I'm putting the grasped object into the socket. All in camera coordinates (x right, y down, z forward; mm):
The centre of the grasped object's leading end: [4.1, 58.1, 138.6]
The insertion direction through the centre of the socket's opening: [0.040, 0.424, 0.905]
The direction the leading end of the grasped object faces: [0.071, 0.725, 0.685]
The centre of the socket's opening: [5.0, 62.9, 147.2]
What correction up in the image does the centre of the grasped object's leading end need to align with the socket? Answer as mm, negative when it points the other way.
-1
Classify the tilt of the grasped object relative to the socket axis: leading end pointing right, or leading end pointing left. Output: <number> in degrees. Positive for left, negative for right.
-2
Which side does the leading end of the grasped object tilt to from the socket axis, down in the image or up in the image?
down
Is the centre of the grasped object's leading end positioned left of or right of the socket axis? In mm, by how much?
0 mm
